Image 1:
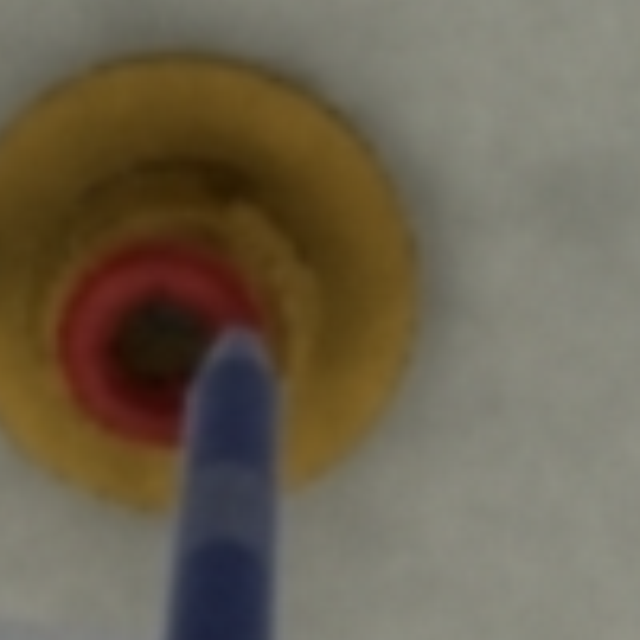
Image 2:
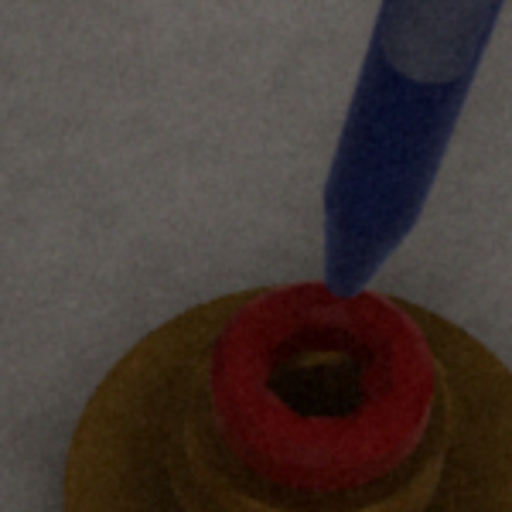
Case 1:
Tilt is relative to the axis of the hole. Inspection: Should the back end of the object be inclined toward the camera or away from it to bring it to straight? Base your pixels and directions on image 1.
The back end should be inclined 7° toward the camera.
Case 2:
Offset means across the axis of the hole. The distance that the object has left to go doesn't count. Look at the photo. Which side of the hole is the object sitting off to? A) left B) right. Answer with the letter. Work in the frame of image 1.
B
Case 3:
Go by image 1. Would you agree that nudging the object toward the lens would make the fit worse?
Yes
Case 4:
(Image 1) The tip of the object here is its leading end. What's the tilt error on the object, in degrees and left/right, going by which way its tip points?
5° left
